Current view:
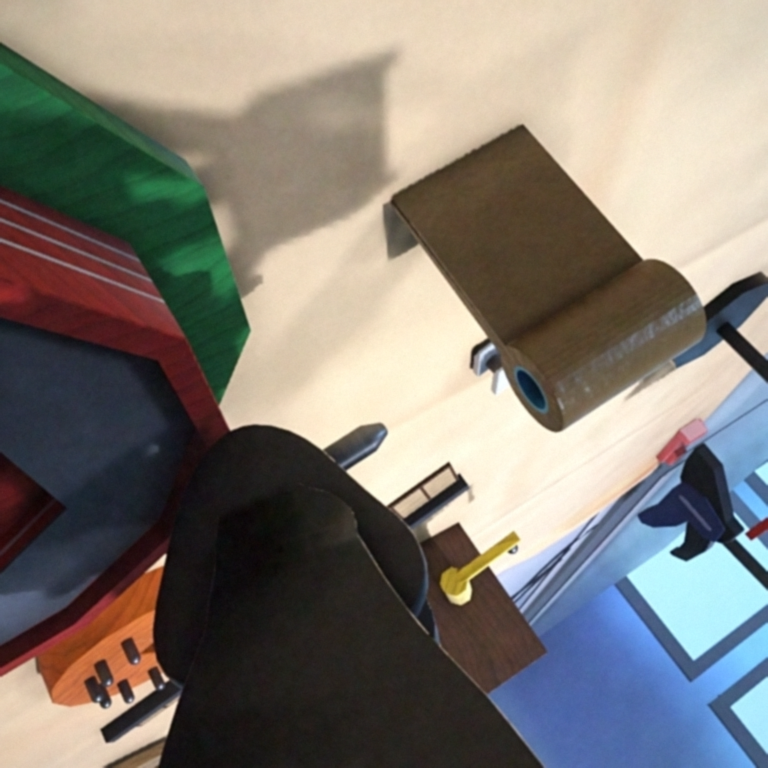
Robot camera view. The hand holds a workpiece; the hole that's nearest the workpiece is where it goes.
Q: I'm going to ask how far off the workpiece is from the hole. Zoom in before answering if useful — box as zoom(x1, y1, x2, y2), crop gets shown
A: zoom(330, 170, 690, 530)
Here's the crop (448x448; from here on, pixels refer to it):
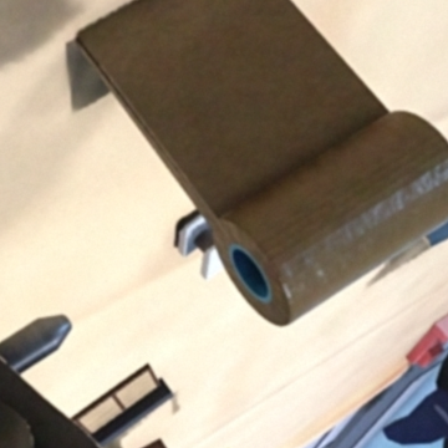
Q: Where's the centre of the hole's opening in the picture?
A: (250, 273)
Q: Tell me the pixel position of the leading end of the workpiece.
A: (68, 320)
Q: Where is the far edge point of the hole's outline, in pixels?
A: (241, 277)
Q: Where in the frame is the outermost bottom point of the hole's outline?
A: (265, 297)
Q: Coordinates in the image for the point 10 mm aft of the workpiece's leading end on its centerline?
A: (15, 354)
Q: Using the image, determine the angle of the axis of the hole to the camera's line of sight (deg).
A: 70.5
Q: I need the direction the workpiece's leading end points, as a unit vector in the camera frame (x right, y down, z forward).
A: [0.83, -0.52, 0.21]
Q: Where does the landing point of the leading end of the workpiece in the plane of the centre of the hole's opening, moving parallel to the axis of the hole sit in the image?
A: (230, 220)
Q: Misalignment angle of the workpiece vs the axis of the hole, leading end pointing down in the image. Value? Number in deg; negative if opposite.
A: -1.0
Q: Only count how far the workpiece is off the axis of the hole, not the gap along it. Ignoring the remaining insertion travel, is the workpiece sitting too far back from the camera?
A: No.
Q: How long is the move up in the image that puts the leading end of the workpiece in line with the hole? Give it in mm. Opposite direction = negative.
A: -9.2
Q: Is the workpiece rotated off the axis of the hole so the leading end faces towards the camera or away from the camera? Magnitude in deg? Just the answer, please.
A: 1.4° away
